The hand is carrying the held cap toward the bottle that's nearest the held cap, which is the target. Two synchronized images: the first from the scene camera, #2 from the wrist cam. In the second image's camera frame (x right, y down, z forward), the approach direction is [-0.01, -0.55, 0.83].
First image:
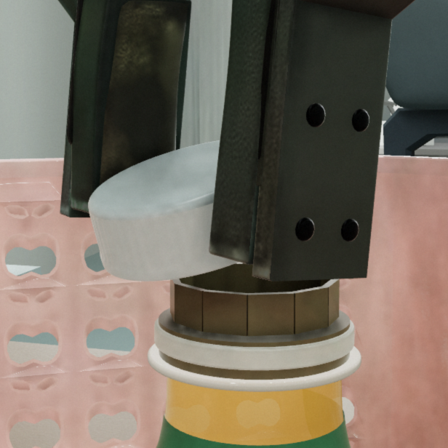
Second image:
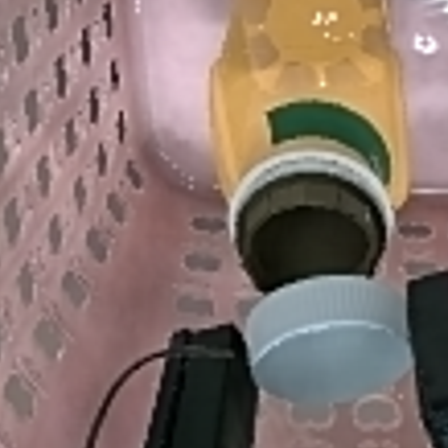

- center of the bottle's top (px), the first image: (253, 276)
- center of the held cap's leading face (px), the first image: (202, 234)
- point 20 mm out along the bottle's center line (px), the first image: (254, 175)
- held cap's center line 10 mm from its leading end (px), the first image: (188, 185)
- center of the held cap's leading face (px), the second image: (327, 320)
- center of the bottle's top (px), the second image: (310, 257)
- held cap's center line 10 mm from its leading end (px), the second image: (332, 357)
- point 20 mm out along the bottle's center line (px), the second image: (310, 312)
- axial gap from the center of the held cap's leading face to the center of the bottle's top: 9.4 mm
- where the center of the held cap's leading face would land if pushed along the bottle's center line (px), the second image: (326, 295)
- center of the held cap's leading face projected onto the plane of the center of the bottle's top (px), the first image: (202, 283)

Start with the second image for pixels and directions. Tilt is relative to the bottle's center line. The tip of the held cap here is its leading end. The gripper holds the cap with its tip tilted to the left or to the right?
The tip is tilted to the left.

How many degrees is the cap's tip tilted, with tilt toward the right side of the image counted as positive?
-6°

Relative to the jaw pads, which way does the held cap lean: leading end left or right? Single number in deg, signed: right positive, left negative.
+1

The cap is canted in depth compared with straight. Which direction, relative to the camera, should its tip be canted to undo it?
Away from the camera

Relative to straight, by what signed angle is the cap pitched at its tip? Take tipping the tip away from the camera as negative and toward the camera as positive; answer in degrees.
+18°

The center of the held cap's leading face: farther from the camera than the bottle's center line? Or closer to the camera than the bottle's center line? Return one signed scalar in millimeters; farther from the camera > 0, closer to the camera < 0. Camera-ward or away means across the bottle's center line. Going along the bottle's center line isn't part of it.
+11.8

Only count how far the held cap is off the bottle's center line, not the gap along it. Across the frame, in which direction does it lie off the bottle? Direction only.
right

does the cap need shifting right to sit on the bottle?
no
